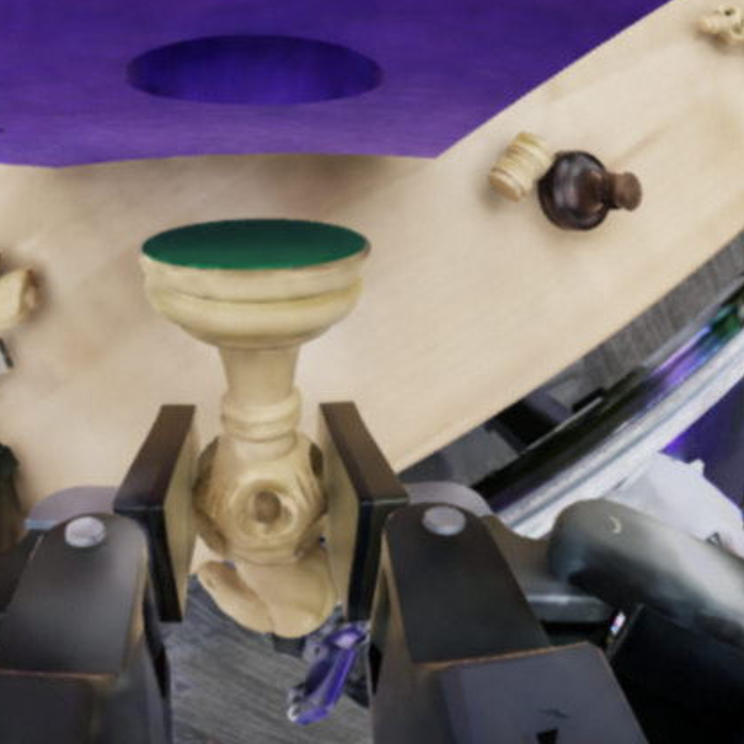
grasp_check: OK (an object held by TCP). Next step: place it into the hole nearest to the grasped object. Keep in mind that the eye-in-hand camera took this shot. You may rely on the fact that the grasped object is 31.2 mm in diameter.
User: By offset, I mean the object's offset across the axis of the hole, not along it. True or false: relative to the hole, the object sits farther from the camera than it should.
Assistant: True

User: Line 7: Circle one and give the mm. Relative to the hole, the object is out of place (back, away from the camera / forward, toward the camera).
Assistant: Back, away from the camera, 5 mm

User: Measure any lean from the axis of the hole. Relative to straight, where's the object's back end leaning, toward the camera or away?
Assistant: It's leaning away from the camera.

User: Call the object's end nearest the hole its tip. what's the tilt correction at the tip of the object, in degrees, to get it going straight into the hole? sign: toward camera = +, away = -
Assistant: -8.6°
